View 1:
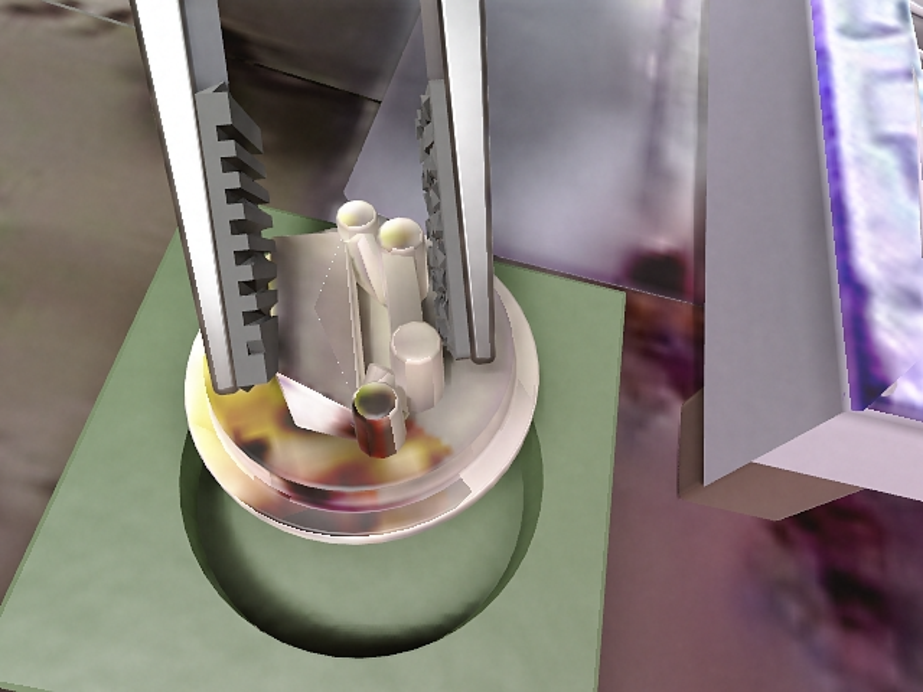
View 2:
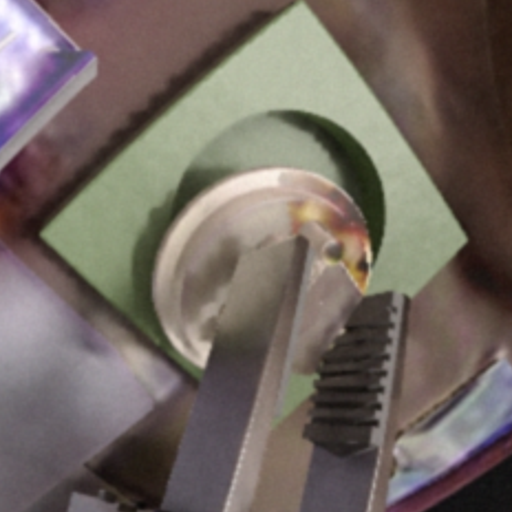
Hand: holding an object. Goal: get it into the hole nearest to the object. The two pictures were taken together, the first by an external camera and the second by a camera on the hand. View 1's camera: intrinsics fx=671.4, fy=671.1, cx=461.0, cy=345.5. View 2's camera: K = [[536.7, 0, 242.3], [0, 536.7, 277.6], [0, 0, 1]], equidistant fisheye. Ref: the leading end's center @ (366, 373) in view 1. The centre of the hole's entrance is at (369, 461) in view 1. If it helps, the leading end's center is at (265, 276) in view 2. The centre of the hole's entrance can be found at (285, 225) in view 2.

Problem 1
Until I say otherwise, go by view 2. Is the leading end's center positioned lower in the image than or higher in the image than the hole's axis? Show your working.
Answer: Leading end at (265, 276), hole at (285, 225)
Gap along the axis ≈ 7.0 mm
Pushed straight in, it lands at (258, 269)
Its miss has a component of 41.6 px down in the image
Scale that way ≈ 3.15 px/mm
Offset = 41.6 / 3.15 = 13.2 mm
Final answer: lower
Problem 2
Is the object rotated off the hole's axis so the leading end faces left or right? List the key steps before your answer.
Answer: Leading end at (265, 276)
20 mm back along its center line: (290, 307)
If it were straight, that would be at (287, 298)
The difference has a component of 3.3 px right
At about 3.58 px/mm, that's 3.3 / 3.58 = 0.9 mm
Its back end leans asin(0.9 / 20) = 3° that way, so its leading end points left
Final answer: left
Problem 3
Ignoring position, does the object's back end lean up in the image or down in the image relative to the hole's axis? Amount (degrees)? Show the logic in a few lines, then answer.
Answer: Leading end at (265, 276)
20 mm back along its center line: (290, 307)
If it were straight, that would be at (287, 298)
The difference has a component of 9.5 px down in the image
At about 3.54 px/mm, that's 9.5 / 3.54 = 2.7 mm
Its back end leans asin(2.7 / 20) = 8° that way, so its leading end points up in the image
Final answer: down, 8°
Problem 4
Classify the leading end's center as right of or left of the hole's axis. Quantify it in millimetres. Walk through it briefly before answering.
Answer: Leading end at (265, 276), hole at (285, 225)
Gap along the axis ≈ 7.0 mm
Pushed straight in, it lands at (258, 269)
Its miss has a component of 26.6 px left
Scale that way ≈ 3.1 px/mm
Offset = 26.6 / 3.1 = 8.6 mm
Final answer: left, 8.6 mm
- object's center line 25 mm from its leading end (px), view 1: (353, 302)
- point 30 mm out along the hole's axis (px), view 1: (375, 406)
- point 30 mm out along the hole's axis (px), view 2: (324, 250)
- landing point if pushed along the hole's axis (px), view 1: (365, 387)
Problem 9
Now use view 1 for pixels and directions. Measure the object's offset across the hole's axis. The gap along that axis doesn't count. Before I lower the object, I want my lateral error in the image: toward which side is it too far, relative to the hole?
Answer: The left.
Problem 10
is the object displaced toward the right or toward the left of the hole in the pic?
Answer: toward the left
